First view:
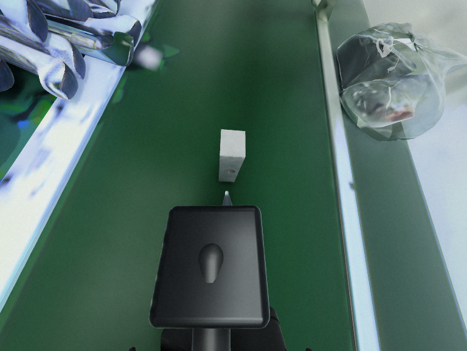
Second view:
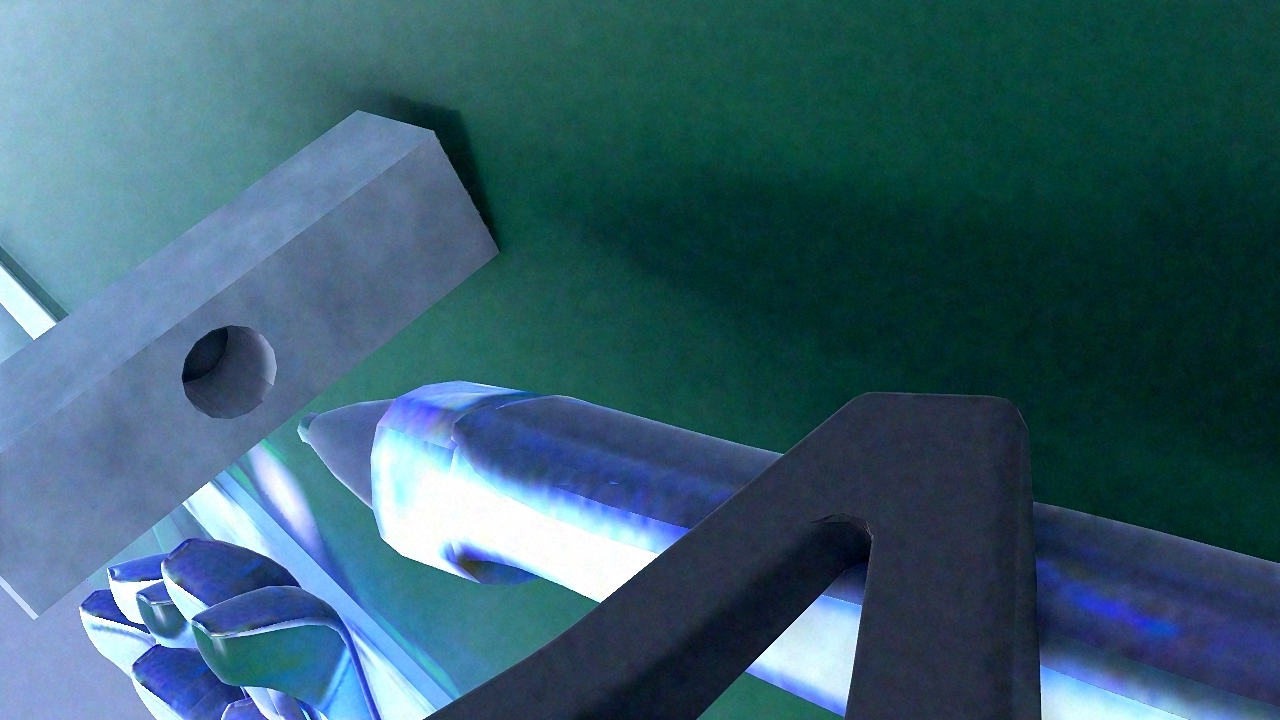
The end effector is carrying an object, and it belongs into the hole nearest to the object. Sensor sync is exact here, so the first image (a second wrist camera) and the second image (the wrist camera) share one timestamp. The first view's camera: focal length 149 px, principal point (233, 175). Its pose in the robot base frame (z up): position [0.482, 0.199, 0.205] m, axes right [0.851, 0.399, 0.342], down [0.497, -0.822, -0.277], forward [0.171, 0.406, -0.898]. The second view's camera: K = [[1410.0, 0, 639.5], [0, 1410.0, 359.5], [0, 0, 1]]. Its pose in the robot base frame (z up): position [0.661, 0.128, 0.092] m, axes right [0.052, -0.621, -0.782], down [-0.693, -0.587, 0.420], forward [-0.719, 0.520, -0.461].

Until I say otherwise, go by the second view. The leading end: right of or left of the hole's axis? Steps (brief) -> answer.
Leading end at (306, 426), hole at (230, 372)
Gap along the axis ≈ 23.7 mm
Pushed straight in, it lands at (242, 380)
Its miss has a component of 11.0 px right
Scale that way ≈ 6.61 px/mm
Offset = 11.0 / 6.61 = 1.7 mm
So: right
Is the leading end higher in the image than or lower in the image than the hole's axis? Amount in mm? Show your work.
Leading end at (306, 426), hole at (230, 372)
Gap along the axis ≈ 23.7 mm
Pushed straight in, it lands at (242, 380)
Its miss has a component of 10.0 px down in the image
Scale that way ≈ 6.36 px/mm
Offset = 10.0 / 6.36 = 1.6 mm
So: lower, 1.6 mm
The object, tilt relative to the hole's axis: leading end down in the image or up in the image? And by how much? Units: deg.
down, 7 degrees
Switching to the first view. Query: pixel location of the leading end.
(226, 191)
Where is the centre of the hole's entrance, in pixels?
(229, 171)
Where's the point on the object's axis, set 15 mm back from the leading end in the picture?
(227, 204)
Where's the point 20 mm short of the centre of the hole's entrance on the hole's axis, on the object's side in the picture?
(228, 187)
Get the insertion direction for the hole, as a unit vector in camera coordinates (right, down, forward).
[0.02, -0.95, 0.30]
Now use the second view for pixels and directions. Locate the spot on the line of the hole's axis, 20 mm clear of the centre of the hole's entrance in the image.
(283, 410)
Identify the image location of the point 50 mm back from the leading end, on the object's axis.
(527, 496)
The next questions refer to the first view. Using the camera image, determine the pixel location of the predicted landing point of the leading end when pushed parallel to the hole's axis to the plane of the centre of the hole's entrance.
(227, 171)
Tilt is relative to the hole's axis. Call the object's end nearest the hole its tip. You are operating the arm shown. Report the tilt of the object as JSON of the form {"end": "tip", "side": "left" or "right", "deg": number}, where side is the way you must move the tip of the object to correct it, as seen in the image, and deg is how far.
{"end": "tip", "side": "right", "deg": 3}
